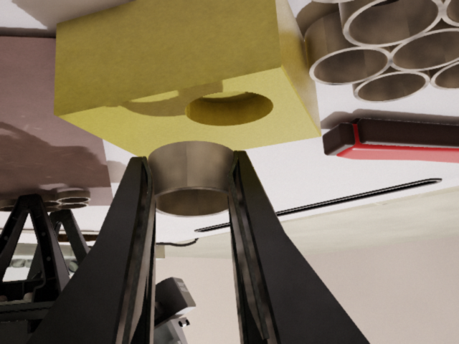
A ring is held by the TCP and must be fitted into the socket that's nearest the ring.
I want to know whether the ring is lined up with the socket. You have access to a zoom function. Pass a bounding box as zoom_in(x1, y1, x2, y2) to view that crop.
zoom_in(50, 30, 330, 310)
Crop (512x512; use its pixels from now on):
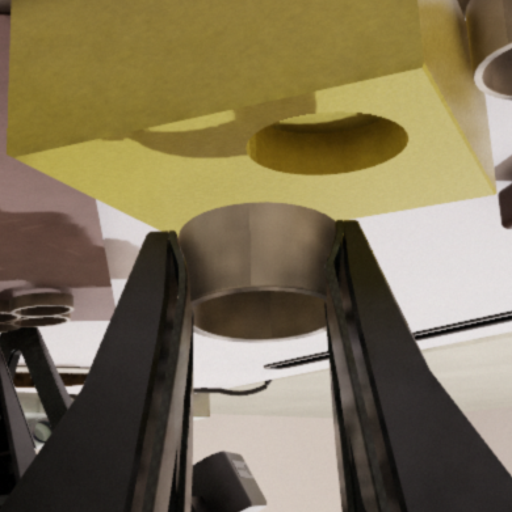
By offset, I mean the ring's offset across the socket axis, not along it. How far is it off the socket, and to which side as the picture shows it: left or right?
11 mm to the left
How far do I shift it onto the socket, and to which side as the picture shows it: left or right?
11 mm to the right
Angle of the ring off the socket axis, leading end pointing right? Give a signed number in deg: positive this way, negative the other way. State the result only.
1
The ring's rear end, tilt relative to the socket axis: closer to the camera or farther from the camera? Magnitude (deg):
8° closer
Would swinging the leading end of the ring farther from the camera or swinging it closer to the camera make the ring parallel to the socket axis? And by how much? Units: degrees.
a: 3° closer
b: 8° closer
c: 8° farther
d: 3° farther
b
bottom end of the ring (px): (260,238)
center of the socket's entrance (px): (327,146)
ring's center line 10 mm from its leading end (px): (262,298)
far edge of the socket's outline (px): (326,174)
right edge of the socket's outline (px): (408,141)
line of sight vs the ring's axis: 66°
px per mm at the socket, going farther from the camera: 2.4
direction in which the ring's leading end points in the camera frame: [-0.05, -0.92, 0.39]
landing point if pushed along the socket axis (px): (256,150)
